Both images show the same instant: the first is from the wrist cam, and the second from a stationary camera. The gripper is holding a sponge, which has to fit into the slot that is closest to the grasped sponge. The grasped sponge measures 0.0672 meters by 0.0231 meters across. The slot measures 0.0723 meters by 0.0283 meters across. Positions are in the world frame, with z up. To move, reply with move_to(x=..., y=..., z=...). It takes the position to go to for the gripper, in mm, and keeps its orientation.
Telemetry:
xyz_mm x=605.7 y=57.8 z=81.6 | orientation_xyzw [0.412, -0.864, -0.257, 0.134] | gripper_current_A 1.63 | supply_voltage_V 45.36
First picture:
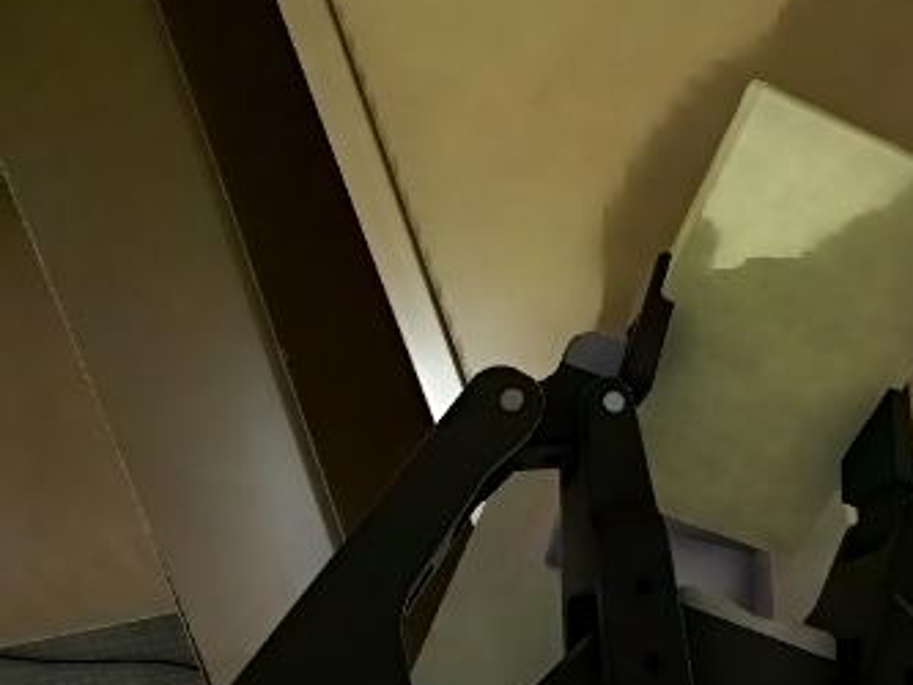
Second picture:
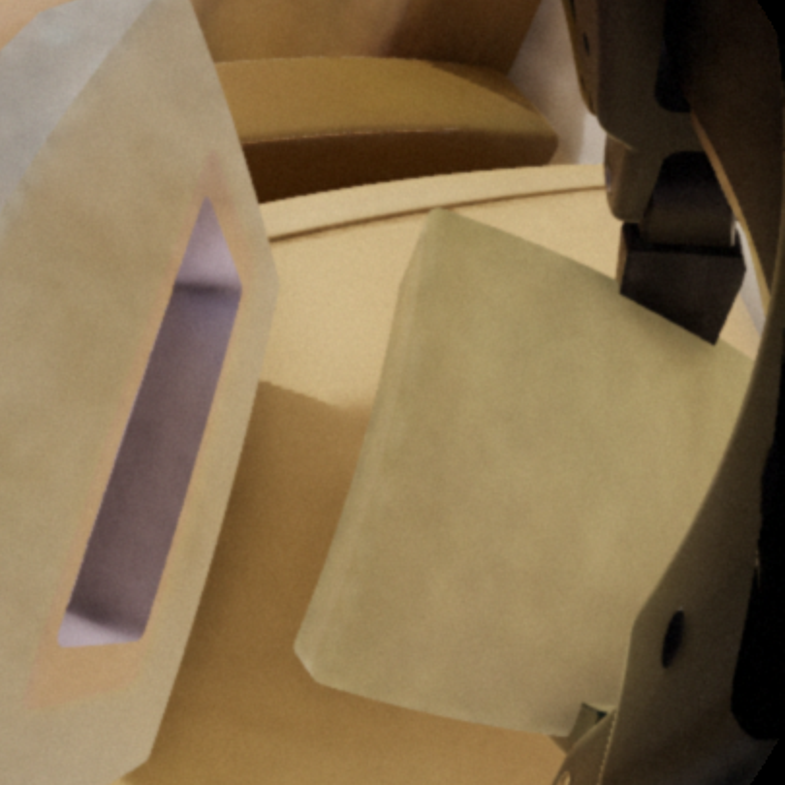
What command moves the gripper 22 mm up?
move_to(x=605.7, y=57.8, z=103.6)
